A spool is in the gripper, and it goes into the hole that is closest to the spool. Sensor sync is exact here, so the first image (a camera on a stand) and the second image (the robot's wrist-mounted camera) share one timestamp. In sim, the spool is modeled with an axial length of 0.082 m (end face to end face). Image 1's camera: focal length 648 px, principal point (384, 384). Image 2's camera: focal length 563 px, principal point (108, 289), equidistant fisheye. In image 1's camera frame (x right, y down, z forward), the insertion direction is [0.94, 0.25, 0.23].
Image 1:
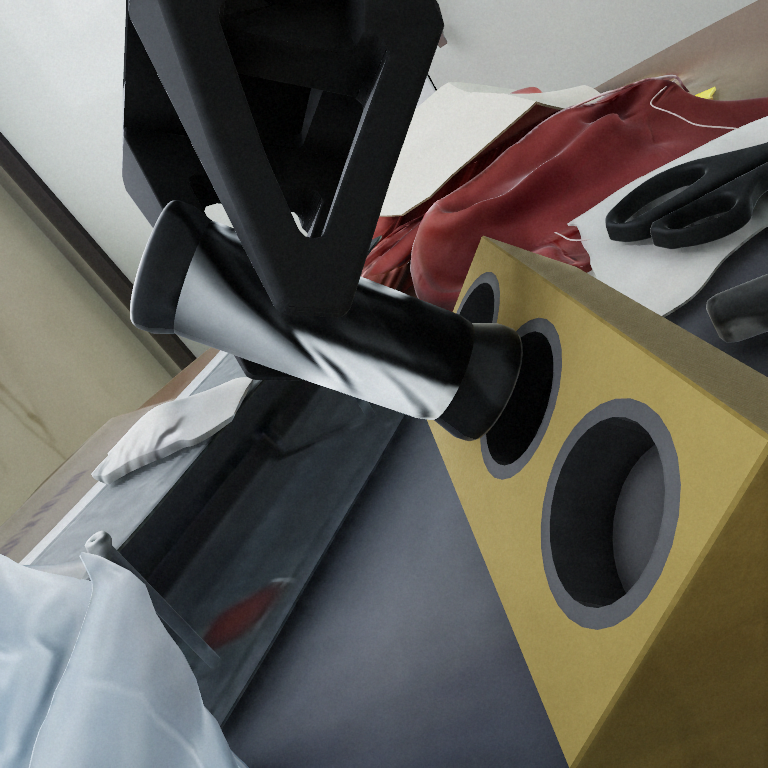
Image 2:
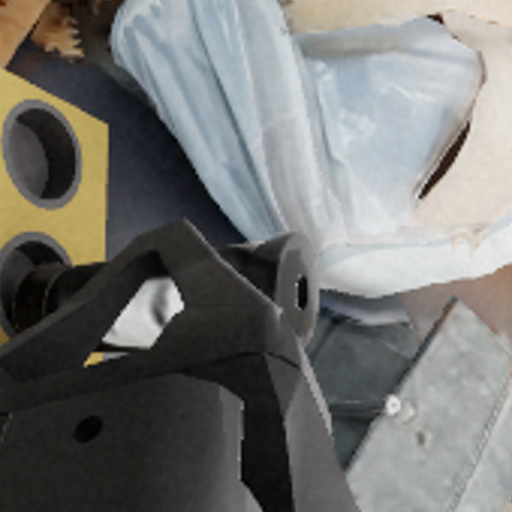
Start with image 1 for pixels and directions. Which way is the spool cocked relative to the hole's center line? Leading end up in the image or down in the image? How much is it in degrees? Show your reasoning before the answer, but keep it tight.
Leading end at (493, 385)
50 mm back along its center line: (296, 313)
If it were straight, that would be at (291, 329)
The difference has a component of 16.3 px up in the image
At about 4.5 px/mm, that's 16.3 / 4.5 = 3.6 mm
Its tail end leans asin(3.6 / 50) = 4° that way, so its leading end points down in the image
Answer: Down, 4°

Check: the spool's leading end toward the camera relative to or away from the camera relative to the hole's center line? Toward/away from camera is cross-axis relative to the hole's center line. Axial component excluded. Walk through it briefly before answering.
Image 1: leading end at (493, 385), hole at (516, 397)
Image 2: leading end at (47, 310), hole at (38, 290)
Let g be the gap along the axis, d the offset away from image 1's camera, and s the offset downward in image 1
s ≈ -1.3 mm
In image 1 it looks 6.1 mm out along the axis: 0.91 g + 0.42 d = 6.1
In image 2 it looks 6.5 mm across the axis (down is positive): 0.99 d - 0.12 s = 6.5
Solving: g = 3.7 mm, d = 6.4 mm
Answer: Away
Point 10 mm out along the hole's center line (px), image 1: (477, 387)
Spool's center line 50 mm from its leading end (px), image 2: (183, 302)
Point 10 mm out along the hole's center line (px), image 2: (61, 288)
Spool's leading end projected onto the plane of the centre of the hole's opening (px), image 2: (38, 311)
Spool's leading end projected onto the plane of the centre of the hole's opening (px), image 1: (507, 389)

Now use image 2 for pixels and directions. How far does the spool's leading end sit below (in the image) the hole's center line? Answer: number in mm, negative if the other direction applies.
6.5

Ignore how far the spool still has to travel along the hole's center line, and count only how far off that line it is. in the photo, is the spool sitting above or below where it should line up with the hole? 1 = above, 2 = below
2

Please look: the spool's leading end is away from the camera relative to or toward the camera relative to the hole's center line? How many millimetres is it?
Toward, 0.4 mm

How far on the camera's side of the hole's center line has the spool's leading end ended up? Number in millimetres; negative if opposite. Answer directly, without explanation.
0.4
